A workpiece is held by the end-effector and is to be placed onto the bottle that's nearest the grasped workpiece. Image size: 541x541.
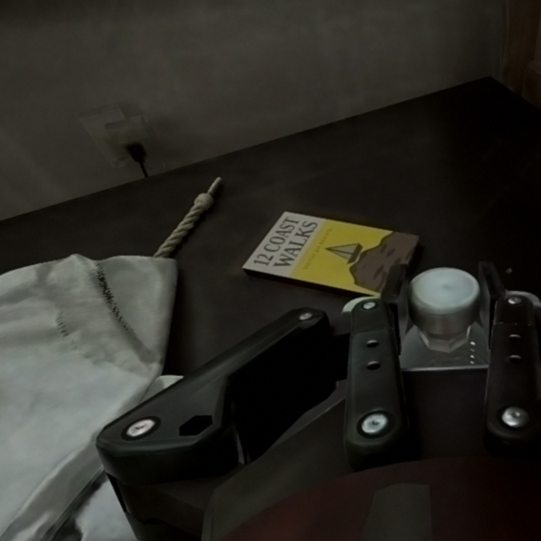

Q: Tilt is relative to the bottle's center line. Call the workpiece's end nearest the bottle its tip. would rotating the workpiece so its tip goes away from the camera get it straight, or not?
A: yes

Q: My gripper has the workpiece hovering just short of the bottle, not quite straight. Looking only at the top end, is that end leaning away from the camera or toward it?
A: Away from the camera.

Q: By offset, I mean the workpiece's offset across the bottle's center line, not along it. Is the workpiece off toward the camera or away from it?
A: toward

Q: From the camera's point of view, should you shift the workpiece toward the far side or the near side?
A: The far side
